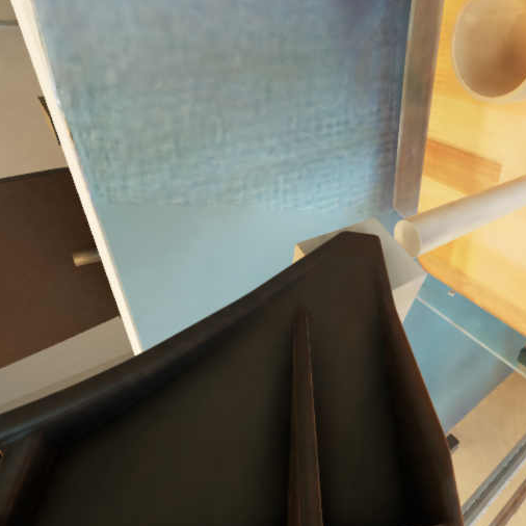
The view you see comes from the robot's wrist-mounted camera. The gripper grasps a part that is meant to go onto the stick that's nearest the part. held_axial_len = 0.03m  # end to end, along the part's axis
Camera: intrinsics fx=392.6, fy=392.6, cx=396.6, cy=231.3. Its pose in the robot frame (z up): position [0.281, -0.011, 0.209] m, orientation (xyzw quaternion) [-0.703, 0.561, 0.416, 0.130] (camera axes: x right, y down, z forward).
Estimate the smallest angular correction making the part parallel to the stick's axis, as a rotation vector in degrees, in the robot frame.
[1, 0, 0]

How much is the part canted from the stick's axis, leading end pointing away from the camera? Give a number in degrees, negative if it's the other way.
0

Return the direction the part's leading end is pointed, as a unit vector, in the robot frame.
[-0.01, -0.01, -1.00]

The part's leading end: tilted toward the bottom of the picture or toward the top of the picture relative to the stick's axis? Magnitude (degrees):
1 deg down

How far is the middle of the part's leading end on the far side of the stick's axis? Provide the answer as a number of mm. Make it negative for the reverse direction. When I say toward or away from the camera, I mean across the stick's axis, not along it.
-2.0

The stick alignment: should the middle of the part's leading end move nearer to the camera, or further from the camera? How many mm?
2.0 mm further

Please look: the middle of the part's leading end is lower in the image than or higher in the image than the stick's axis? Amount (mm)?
8.1 mm lower

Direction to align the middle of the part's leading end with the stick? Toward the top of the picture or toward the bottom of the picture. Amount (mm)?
8.1 mm up

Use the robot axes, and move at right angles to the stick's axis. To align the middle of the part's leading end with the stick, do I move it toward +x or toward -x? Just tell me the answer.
+x
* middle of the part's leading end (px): [388, 271]
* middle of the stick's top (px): [406, 239]
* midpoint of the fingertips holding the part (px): [345, 264]
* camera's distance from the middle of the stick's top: 14.7 cm
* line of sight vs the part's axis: 55 deg
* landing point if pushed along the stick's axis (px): [418, 257]
